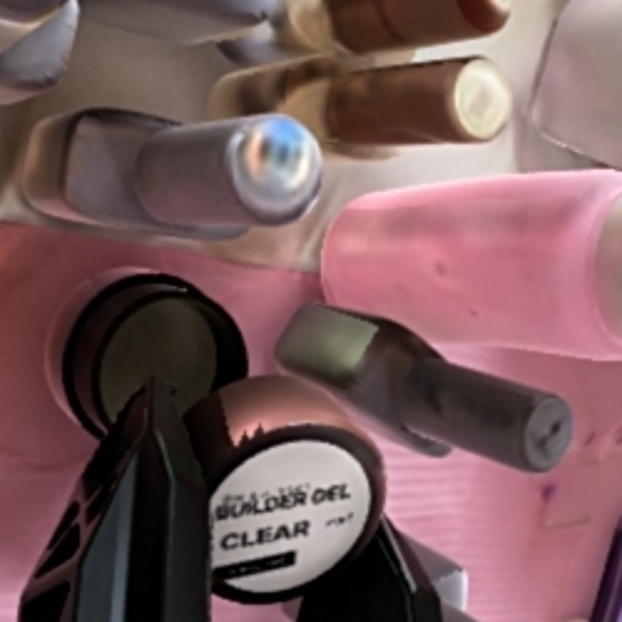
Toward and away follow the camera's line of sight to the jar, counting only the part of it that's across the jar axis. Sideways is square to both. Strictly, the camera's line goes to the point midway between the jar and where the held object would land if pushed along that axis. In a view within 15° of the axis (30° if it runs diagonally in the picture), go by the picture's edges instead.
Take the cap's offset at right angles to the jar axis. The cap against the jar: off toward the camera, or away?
away

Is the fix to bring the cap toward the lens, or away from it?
Toward the lens, 11.0 mm.

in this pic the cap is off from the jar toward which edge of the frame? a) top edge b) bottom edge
b

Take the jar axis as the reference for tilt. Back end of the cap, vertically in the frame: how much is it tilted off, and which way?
16°, down

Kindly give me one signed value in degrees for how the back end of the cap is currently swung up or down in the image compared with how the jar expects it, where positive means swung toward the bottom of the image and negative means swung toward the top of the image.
+16°

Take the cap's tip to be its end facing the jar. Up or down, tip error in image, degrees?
Up 16°
